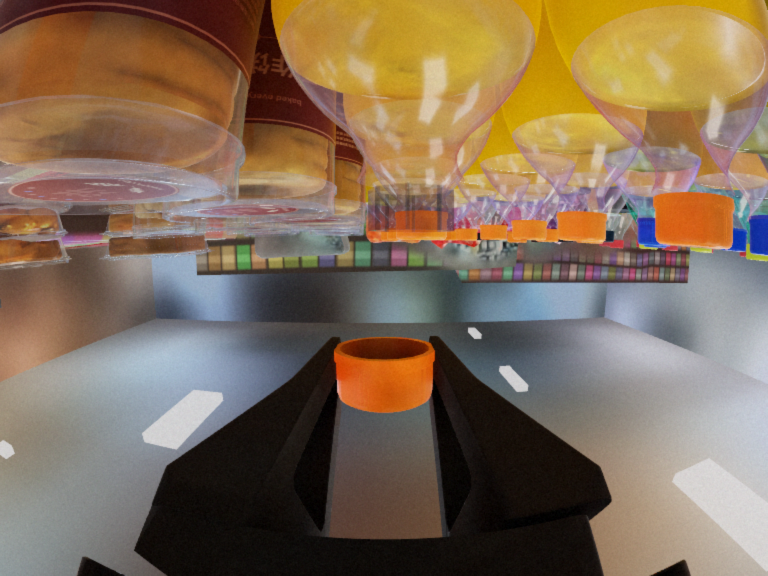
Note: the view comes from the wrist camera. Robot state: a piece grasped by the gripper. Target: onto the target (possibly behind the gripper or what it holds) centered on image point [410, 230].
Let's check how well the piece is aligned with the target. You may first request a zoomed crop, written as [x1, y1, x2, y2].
[260, 180, 540, 460]
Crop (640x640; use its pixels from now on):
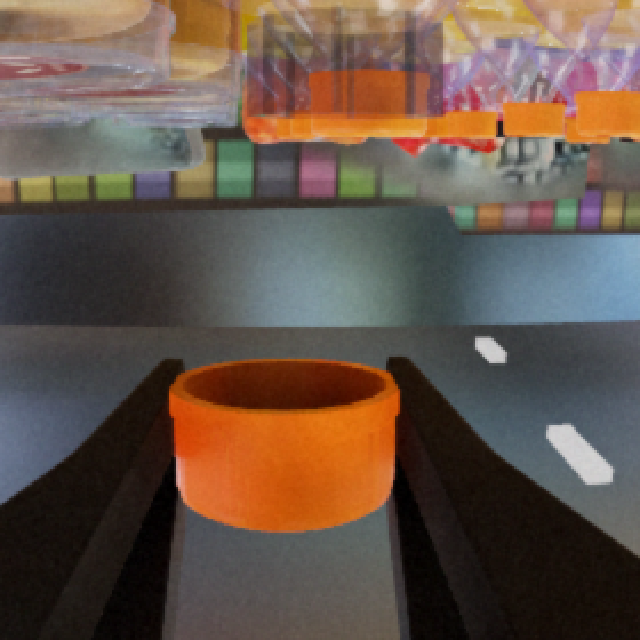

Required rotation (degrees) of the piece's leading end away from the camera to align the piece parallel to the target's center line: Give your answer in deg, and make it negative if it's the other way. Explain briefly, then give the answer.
If it were straight, the piece would be seen about 108° from end-on
It's seen about 104° from end-on
Its rear end leans 108 - 104 = 4° towards the camera, so its leading end points away from the camera
=> -4
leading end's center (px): (284, 382)
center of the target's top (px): (344, 116)
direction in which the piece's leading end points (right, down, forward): [-0.01, -1.00, -0.07]
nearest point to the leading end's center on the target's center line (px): (342, 377)
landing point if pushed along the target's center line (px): (283, 115)
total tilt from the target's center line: 4°
